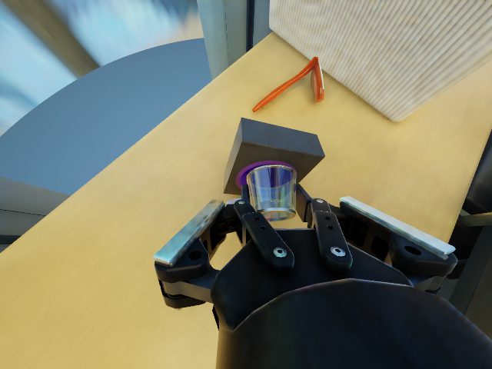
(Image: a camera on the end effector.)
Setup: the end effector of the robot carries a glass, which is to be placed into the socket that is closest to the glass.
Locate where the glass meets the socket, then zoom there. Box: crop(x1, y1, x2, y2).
crop(220, 130, 330, 240)
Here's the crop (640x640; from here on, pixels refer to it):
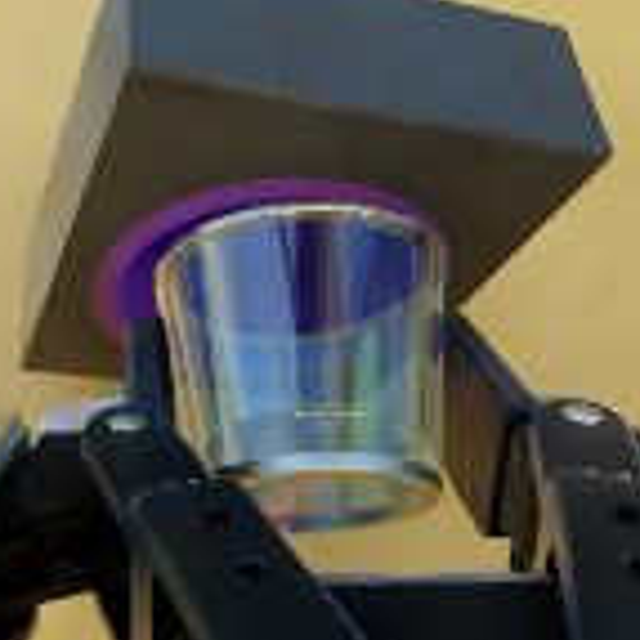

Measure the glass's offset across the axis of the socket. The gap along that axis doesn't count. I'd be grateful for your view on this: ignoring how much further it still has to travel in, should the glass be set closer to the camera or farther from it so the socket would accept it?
farther

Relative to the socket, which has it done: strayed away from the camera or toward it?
toward

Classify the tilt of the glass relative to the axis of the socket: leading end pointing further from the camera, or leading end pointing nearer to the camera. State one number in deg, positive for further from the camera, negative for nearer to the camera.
-6.3

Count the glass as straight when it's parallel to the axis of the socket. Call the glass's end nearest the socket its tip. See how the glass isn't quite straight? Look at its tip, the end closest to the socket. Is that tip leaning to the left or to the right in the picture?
Right
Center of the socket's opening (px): (268, 294)
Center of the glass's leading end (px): (297, 277)
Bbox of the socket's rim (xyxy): [118, 198, 421, 367]
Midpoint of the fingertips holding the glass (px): (293, 359)
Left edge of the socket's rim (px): (121, 314)
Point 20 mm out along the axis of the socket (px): (280, 391)
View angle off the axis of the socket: 56.9 degrees
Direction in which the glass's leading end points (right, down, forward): [0.00, -0.90, 0.43]
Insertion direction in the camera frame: [-0.04, -0.84, 0.53]
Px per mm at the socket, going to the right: 5.5
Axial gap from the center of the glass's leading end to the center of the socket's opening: 3 mm
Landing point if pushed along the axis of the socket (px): (295, 263)
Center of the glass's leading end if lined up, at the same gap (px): (270, 307)
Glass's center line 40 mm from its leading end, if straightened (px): (329, 495)
